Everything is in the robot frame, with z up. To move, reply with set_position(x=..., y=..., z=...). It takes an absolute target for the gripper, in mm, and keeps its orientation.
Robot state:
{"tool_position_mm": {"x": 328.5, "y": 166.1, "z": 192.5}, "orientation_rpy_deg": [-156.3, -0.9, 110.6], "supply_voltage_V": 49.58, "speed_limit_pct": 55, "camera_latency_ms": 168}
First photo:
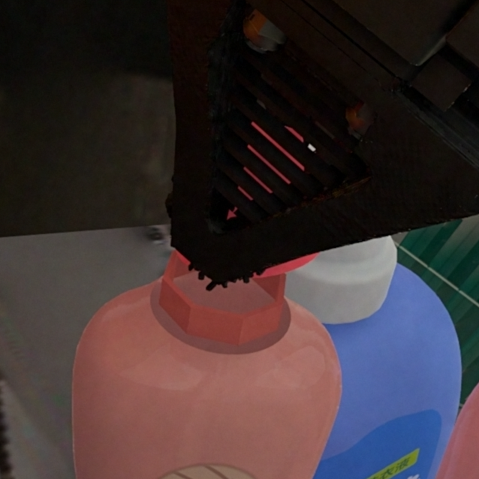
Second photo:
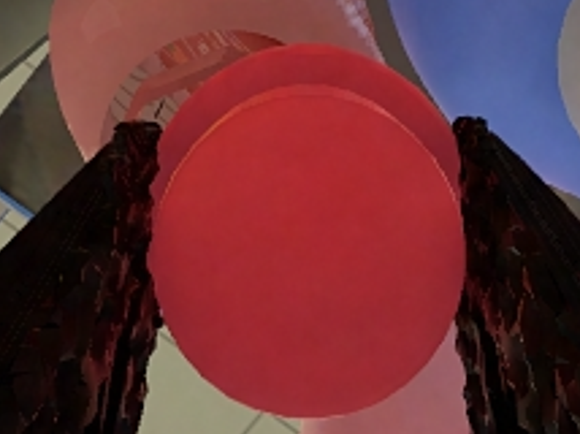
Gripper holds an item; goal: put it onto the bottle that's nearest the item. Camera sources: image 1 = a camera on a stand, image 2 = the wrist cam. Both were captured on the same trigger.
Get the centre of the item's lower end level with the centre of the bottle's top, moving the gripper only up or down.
set_position(x=328.5, y=166.1, z=187.7)
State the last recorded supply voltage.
49.58 V
